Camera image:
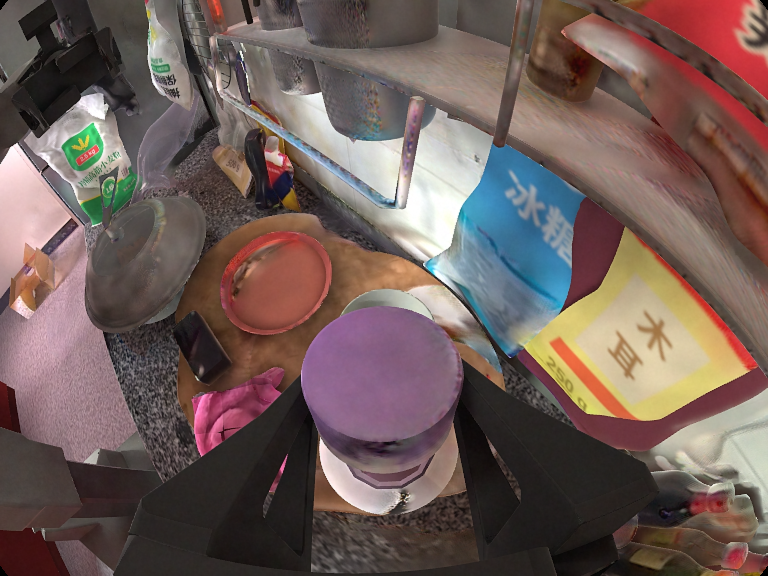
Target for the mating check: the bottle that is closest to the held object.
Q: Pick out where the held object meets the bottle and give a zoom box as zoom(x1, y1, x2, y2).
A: zoom(250, 280, 520, 550)
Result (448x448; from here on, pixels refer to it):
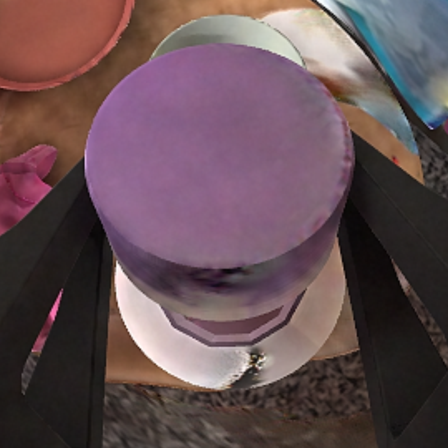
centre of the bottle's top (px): (228, 271)
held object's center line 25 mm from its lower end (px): (218, 149)
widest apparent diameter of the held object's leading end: 231 px
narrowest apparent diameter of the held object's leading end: 205 px
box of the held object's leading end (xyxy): [107, 115, 337, 321]
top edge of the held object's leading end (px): (222, 115)
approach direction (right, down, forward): [0.03, 0.49, 0.87]
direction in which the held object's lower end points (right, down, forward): [0.02, 0.72, 0.70]
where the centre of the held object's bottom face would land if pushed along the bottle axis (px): (225, 228)
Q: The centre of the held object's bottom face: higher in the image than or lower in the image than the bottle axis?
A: higher
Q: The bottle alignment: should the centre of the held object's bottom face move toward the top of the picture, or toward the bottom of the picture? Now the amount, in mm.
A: down, 12.0 mm
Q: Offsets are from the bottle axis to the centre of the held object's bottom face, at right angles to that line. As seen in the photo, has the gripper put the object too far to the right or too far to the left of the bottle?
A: It has put it too far to the left.
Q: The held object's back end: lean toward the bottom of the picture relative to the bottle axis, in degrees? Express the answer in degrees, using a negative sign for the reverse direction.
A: -16
